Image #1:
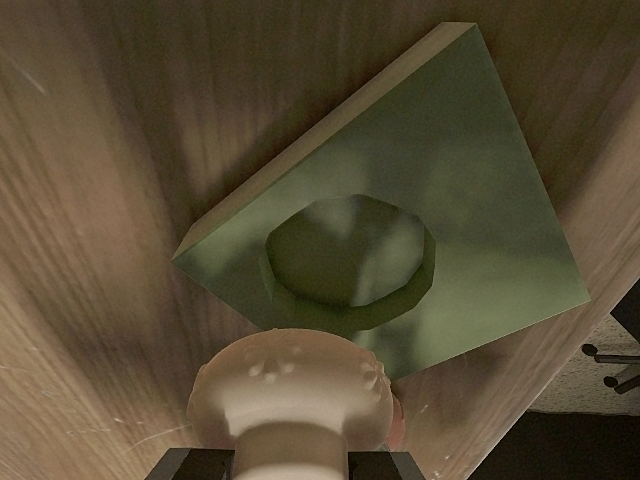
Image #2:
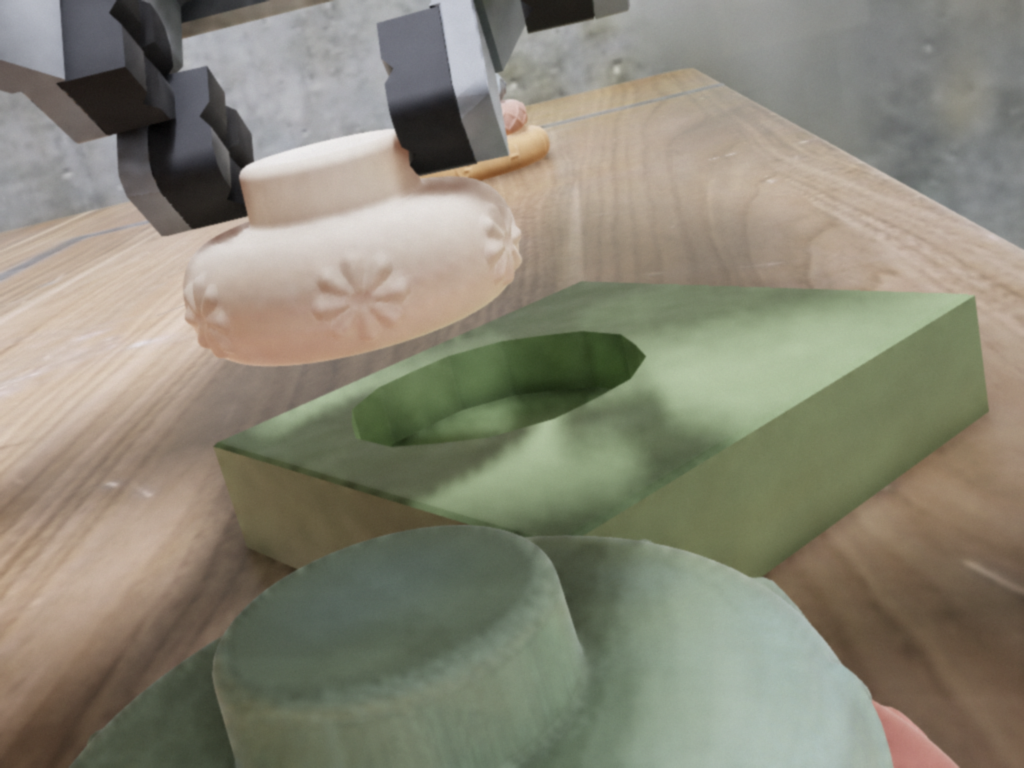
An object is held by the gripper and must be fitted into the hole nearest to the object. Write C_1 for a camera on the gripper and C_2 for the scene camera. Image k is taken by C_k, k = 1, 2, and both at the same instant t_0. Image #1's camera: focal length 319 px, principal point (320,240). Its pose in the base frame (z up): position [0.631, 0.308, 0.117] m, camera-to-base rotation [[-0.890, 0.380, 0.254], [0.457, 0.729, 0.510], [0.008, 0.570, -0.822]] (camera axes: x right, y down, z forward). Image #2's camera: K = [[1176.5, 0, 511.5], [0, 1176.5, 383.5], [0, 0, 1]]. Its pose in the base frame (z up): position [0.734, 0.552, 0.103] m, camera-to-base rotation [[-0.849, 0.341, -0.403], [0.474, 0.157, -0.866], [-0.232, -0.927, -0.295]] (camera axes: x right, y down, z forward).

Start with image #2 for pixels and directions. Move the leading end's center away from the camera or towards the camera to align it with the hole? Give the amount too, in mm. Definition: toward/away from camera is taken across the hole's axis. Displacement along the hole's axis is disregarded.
Away, 19 mm
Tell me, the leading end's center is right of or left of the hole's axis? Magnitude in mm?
Left, 18 mm
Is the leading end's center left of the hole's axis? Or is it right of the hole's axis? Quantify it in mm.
Left, 18 mm
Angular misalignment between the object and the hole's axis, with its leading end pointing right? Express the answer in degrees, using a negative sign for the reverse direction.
-0.7
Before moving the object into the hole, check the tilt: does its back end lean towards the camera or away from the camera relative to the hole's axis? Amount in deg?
Towards, 0.7°
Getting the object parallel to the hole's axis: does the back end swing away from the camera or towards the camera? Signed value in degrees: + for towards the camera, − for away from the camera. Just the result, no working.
-0.7
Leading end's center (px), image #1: (295,377)
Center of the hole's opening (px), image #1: (347,274)
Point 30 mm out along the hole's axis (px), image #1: (358,360)
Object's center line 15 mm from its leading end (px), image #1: (292,433)
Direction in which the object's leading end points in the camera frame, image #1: [-0.02, -0.58, 0.82]
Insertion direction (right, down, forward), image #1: [-0.01, -0.57, 0.82]
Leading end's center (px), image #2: (367,318)
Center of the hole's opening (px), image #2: (495,383)
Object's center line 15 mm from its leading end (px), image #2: (342,226)
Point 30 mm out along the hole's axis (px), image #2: (453,220)
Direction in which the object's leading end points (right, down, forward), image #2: [0.22, 0.93, 0.31]
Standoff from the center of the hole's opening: 21 mm
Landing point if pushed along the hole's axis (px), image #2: (402,443)
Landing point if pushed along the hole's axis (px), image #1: (298,319)
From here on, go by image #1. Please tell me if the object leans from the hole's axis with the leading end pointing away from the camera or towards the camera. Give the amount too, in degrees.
Towards, 0.7°
